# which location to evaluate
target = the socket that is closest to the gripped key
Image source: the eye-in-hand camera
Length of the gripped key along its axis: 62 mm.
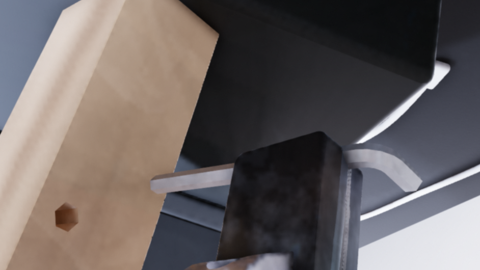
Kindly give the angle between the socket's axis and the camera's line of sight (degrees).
30

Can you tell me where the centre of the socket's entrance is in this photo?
(66, 216)

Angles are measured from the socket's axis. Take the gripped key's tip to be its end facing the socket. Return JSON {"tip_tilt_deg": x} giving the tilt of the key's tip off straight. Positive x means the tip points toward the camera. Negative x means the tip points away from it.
{"tip_tilt_deg": 3}

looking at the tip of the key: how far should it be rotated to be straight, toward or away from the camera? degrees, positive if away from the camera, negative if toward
+3°

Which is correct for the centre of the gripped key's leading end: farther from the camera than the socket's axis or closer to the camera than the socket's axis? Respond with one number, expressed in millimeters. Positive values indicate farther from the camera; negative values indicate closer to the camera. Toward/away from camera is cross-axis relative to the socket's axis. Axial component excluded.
6

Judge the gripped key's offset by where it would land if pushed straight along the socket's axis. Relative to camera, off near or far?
Far

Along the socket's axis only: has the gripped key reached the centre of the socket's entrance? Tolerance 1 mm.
No

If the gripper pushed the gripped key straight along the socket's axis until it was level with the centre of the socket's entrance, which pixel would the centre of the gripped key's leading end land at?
(84, 195)

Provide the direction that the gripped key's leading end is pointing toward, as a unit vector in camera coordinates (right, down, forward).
[-0.76, 0.17, 0.62]

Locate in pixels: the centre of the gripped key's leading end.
(156, 184)
